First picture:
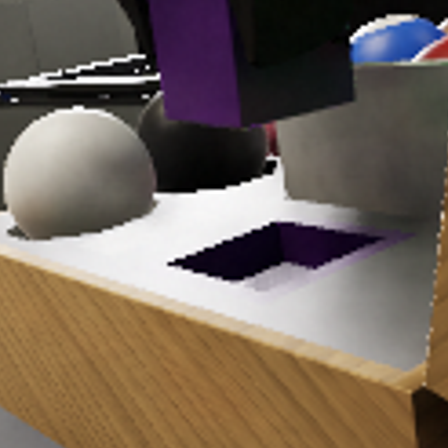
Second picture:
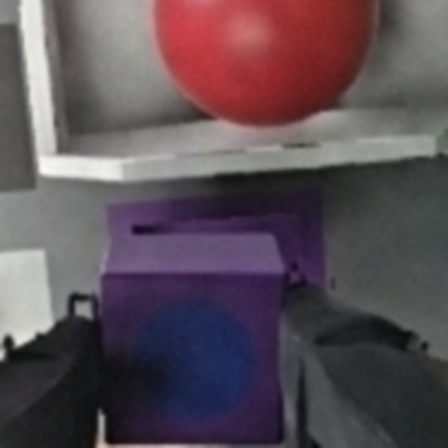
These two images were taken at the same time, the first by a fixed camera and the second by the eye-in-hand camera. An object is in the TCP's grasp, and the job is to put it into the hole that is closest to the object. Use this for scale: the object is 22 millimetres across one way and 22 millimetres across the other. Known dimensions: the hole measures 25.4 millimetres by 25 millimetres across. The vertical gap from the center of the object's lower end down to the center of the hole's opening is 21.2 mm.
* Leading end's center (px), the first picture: (259, 111)
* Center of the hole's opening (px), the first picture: (271, 251)
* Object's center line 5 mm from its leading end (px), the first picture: (255, 80)
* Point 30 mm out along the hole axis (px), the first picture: (242, 60)
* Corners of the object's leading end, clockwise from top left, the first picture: (164, 121), (272, 96), (358, 102), (243, 130)
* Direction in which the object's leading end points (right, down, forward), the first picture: [0.12, 0.96, 0.25]
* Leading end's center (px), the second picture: (192, 313)
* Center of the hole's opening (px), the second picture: (220, 300)
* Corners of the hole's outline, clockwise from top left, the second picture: (131, 224), (301, 214), (307, 373), (143, 382)
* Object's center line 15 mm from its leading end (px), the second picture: (192, 345)
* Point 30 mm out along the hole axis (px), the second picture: (222, 365)
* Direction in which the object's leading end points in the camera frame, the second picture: [0.01, -0.31, 0.95]
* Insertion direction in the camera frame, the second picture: [0.03, -0.33, 0.94]
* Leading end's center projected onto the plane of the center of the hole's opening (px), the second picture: (194, 272)
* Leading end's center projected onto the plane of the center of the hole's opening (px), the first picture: (278, 239)

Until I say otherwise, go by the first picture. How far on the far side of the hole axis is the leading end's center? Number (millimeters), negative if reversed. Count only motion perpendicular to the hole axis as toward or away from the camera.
6

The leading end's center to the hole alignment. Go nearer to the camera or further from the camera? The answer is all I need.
Nearer

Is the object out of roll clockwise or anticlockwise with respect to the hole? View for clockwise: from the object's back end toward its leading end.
Clockwise

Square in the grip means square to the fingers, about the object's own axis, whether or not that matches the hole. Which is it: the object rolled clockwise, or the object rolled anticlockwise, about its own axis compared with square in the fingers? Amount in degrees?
2.3° clockwise
